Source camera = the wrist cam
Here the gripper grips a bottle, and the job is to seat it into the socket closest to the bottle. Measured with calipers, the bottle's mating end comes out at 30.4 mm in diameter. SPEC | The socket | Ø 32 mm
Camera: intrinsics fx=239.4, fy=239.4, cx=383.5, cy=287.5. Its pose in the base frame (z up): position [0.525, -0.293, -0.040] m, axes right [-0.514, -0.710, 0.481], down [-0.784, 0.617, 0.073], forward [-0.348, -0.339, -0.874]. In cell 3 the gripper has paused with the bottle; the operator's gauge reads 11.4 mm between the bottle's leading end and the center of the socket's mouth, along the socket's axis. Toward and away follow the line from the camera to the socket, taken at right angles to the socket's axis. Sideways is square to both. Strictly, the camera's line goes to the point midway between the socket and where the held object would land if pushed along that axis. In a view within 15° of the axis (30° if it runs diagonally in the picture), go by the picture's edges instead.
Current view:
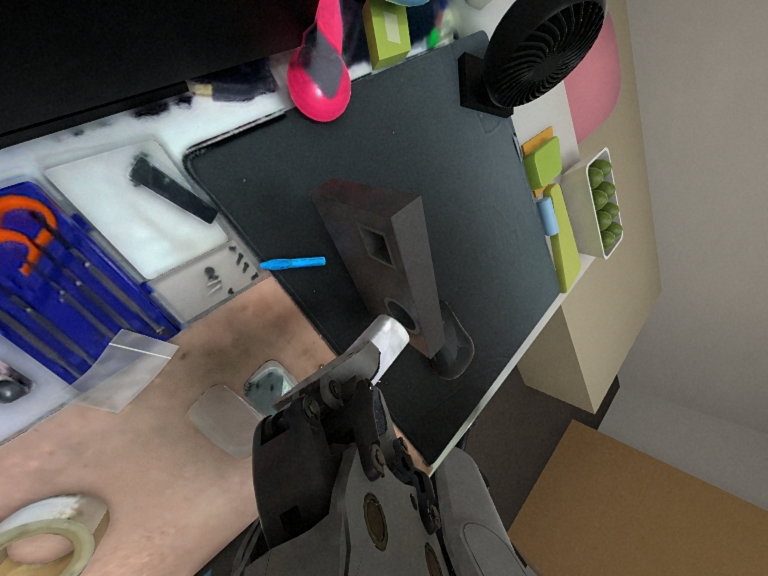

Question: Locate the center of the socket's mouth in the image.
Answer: (401,315)
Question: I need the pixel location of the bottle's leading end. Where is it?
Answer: (394,326)
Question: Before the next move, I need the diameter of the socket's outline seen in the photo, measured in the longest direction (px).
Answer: 39
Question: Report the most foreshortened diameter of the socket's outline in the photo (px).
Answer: 12
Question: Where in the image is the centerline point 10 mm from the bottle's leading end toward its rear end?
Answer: (387,335)
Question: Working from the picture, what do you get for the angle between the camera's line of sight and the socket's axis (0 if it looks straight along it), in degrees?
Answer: 72
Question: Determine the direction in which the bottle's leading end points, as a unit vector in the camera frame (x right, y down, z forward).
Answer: [0.63, -0.62, 0.47]
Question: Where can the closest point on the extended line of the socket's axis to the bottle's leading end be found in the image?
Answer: (391,325)
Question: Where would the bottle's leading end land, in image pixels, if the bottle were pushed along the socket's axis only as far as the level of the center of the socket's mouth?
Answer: (404,317)
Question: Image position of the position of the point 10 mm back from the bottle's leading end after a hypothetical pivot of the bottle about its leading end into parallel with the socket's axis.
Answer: (386,335)
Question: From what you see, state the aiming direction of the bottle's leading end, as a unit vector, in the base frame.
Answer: [0.00, -0.99, -0.16]
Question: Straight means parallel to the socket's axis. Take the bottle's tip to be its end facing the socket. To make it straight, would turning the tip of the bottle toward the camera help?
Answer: Yes
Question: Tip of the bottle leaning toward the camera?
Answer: No
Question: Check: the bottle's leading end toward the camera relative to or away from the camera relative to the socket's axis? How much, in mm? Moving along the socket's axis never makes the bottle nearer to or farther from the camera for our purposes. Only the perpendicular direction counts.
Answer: Can't tell exactly from this view: probably between 7 mm toward and 4 mm away. A closer look or another angle would help.
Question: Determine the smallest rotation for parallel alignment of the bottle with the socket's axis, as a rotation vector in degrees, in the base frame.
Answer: [-9, 0, 0]
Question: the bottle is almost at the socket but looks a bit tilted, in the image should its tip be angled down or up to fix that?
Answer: its tip should be angled down.
